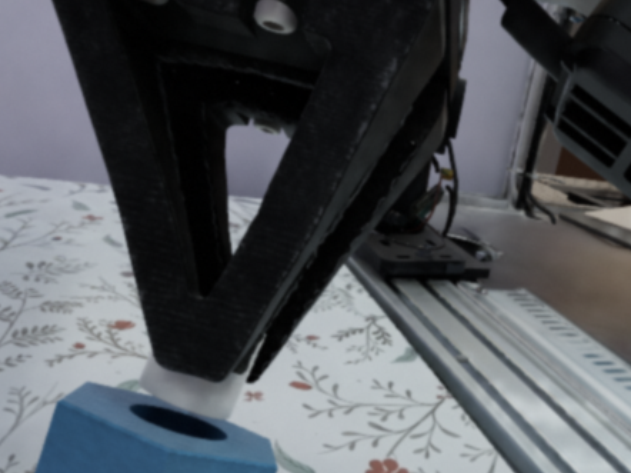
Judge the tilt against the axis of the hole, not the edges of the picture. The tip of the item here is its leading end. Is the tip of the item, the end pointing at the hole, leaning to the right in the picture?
No
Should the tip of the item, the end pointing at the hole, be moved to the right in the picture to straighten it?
Yes
